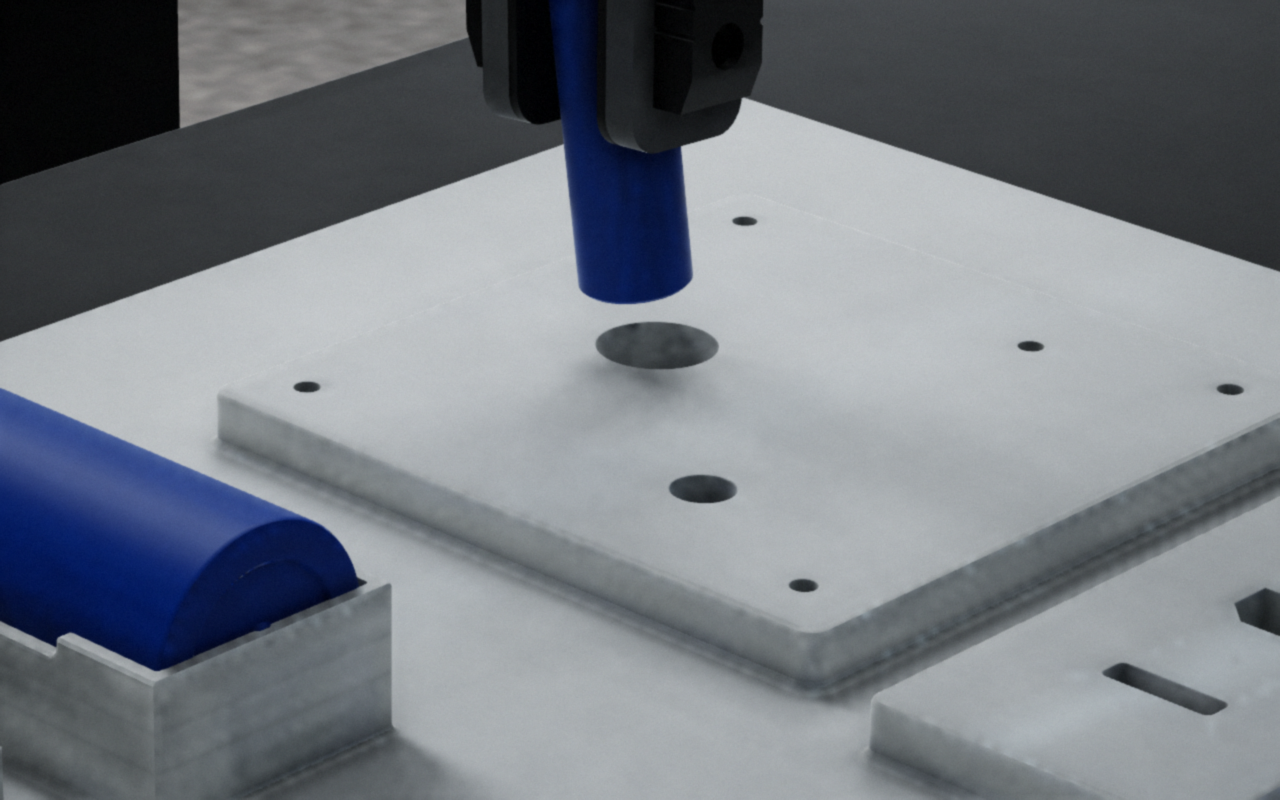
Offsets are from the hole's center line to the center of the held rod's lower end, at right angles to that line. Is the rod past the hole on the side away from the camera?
No
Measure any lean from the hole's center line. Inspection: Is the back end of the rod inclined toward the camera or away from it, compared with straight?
The back end is inclined 2° toward the camera.
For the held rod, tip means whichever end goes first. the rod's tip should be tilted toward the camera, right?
yes
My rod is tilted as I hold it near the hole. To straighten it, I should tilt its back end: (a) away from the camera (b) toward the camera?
a
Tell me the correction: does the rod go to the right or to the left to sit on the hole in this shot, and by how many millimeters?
To the right, 3.2 millimeters
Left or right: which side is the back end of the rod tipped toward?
Left
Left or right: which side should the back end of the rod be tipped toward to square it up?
Right
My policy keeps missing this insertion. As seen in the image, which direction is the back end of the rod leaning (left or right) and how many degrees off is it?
Left, 6 degrees
